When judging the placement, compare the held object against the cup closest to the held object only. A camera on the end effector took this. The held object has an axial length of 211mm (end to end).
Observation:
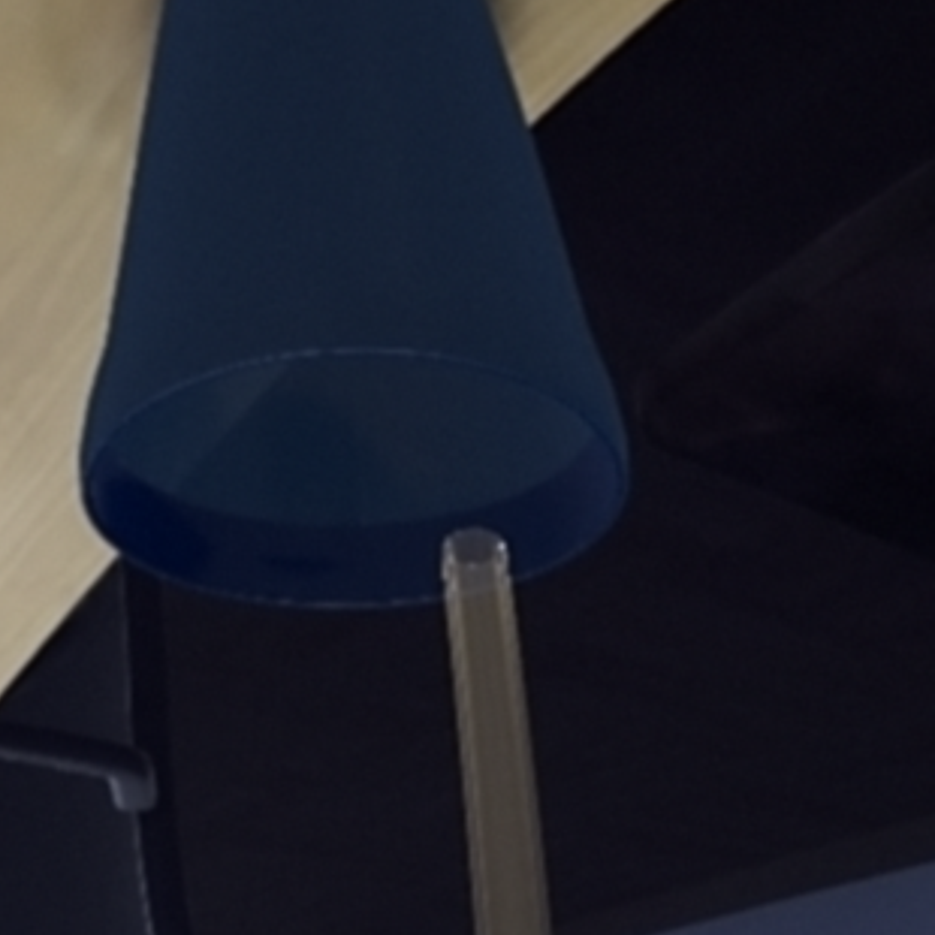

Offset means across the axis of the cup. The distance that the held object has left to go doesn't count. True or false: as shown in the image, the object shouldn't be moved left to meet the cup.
False

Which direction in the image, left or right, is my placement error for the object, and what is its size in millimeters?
Right, 17.7 mm

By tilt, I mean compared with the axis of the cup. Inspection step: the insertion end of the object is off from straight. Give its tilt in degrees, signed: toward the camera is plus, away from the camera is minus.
-16.7°

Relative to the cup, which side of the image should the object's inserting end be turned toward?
Right

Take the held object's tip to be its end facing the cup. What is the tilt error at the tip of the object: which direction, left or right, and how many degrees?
Left, 1.5°

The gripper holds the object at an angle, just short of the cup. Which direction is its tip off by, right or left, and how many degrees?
Left, 1.5 degrees

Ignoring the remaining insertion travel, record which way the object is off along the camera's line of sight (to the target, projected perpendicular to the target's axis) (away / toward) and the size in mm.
Toward, 1.8 mm

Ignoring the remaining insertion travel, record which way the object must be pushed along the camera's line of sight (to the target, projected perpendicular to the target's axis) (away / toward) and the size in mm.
Away, 1.8 mm

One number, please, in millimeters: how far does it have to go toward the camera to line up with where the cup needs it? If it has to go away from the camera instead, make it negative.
-1.8 mm
